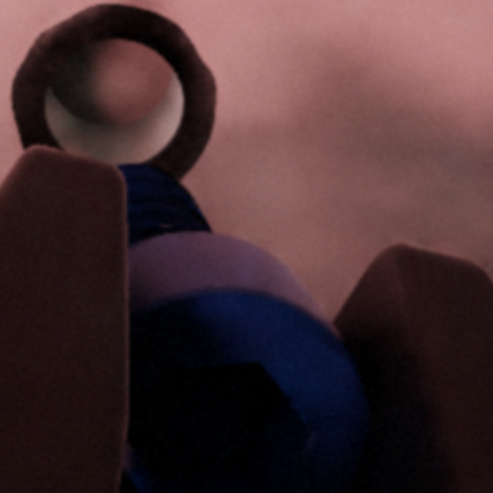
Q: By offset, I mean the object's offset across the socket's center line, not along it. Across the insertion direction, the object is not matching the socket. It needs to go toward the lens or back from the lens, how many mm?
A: Toward the lens, 2.5 mm.

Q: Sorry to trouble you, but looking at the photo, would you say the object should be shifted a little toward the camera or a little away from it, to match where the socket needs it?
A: toward

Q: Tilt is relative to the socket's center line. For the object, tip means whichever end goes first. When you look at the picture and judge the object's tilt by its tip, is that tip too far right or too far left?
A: The tip is too far left.

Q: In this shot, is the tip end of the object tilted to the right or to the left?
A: It's tilted to the left.

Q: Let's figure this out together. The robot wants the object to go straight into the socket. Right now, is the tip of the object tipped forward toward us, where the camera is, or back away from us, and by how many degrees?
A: Back away from us, 3 degrees.
